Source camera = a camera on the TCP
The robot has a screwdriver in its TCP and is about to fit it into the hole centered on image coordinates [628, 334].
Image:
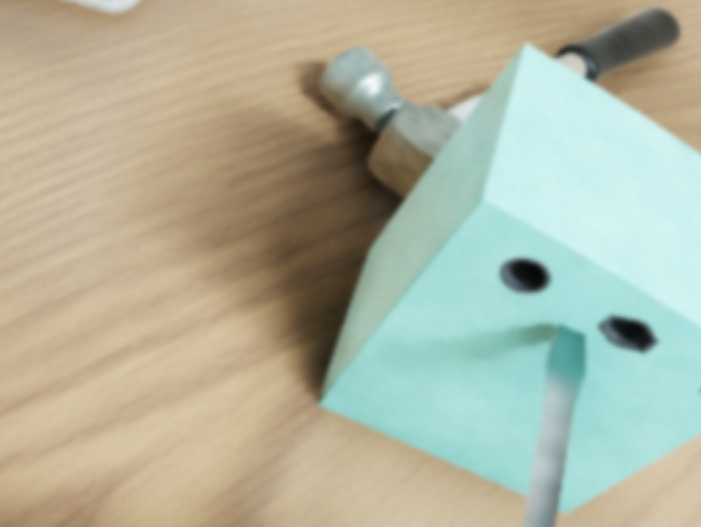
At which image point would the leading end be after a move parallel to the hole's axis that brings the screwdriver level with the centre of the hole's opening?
(572, 325)
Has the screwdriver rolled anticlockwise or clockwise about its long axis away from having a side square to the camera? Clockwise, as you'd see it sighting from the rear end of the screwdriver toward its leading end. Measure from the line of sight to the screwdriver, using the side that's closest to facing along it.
clockwise
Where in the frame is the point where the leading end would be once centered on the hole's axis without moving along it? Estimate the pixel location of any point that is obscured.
(628, 339)
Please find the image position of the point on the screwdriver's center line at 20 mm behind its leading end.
(554, 427)
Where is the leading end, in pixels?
(571, 330)
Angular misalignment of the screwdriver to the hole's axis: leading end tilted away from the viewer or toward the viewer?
toward
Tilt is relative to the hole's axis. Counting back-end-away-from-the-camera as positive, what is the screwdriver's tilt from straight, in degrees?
4.2 degrees
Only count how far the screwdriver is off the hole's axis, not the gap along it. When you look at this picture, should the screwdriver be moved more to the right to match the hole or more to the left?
right
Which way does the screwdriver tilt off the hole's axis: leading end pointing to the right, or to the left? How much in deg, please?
1.3° right
